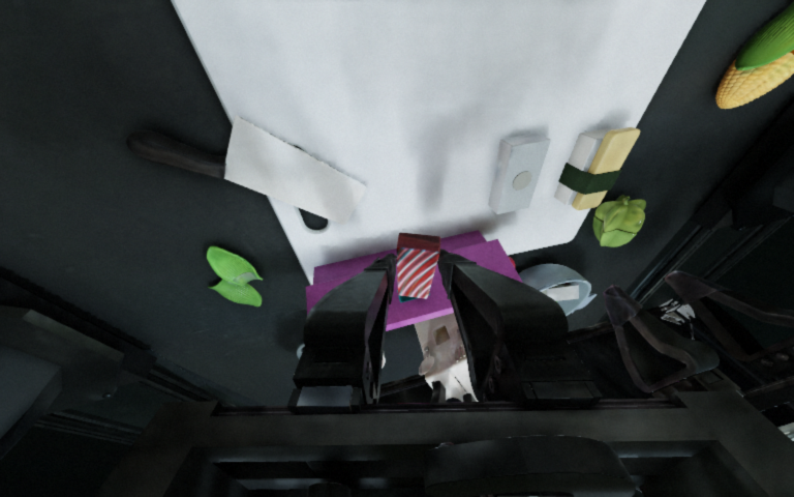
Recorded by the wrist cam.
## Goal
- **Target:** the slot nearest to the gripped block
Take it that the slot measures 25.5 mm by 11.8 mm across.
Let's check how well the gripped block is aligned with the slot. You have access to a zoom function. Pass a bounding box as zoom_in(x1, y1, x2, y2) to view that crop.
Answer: zoom_in(330, 200, 460, 330)
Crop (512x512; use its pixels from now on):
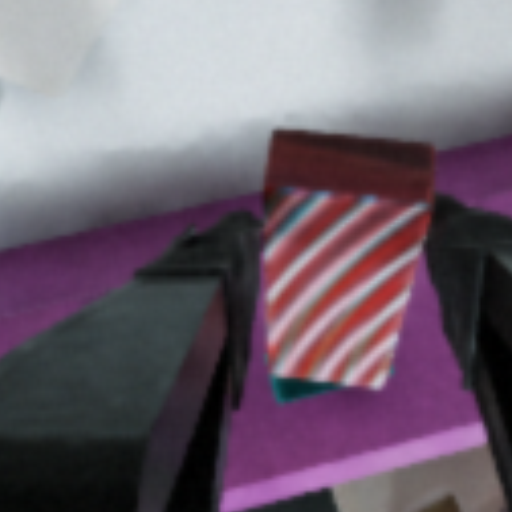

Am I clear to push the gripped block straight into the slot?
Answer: No. Roll the gripped block 22° anticlockwise, as seen from its tail end. Shift the gripped block 5.1 mm away from the viewer. Then guide it straight in.

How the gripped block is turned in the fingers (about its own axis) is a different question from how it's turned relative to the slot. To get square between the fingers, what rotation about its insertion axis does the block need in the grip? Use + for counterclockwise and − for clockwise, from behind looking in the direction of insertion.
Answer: 9°

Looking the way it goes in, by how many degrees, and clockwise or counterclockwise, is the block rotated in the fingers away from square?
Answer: It's rotated 9° clockwise away from square.

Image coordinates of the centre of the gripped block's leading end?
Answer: (327, 358)

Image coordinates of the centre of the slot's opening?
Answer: (328, 363)

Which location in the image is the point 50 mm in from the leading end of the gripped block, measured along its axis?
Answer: (340, 247)

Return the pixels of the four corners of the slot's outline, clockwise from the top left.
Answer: (268, 354), (373, 327), (389, 373), (281, 401)

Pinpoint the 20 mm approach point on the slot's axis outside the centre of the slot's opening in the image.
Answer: (330, 329)

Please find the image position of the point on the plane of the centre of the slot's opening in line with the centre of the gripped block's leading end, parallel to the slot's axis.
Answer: (326, 384)

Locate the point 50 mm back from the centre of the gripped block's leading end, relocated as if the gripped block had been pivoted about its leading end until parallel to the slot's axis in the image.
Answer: (333, 249)

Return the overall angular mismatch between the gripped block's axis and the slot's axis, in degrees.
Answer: 2°
